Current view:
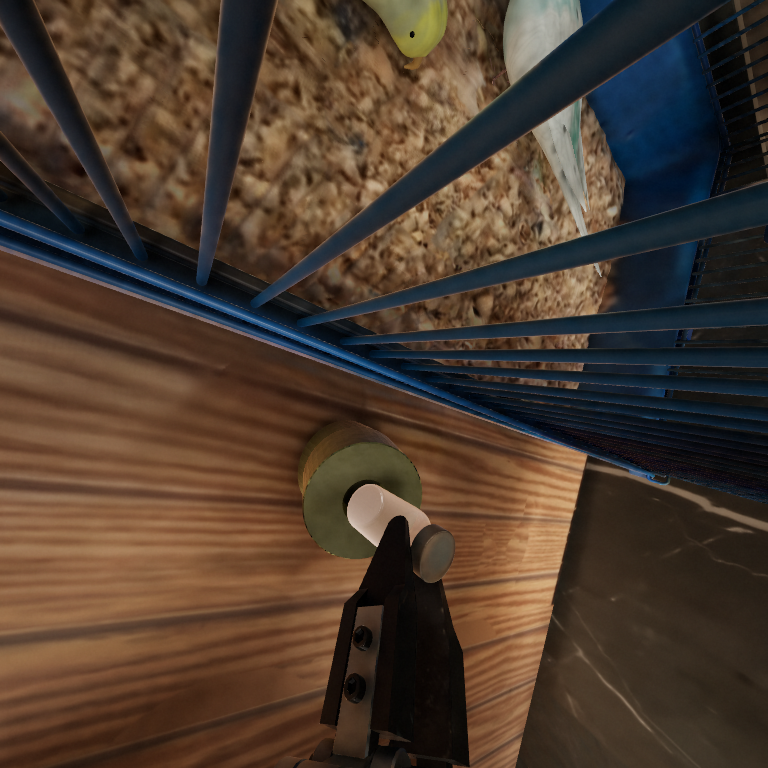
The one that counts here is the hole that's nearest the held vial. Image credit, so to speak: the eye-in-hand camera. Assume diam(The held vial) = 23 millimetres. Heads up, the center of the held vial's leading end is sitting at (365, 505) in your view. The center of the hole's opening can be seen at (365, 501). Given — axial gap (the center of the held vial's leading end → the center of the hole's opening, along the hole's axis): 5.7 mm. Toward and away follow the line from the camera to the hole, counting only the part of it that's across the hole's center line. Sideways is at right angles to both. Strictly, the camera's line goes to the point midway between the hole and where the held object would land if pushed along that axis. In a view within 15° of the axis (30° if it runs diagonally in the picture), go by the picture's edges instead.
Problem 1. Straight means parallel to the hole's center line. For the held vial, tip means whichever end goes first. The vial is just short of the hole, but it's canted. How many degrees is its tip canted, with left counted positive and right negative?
+21°
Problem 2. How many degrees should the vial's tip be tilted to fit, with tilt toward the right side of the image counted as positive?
21°
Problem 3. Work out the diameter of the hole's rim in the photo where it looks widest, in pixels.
48 px
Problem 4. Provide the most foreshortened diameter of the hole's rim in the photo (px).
42 px
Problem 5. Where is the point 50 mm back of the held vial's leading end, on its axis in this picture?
(435, 554)
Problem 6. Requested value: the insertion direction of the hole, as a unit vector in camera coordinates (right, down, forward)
[-0.25, -0.10, 0.96]
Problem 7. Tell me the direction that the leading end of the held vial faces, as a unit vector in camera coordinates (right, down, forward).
[-0.59, -0.06, 0.80]
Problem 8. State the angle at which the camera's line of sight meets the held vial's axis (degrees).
41 degrees
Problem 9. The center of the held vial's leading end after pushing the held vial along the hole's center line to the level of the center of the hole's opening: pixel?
(363, 499)
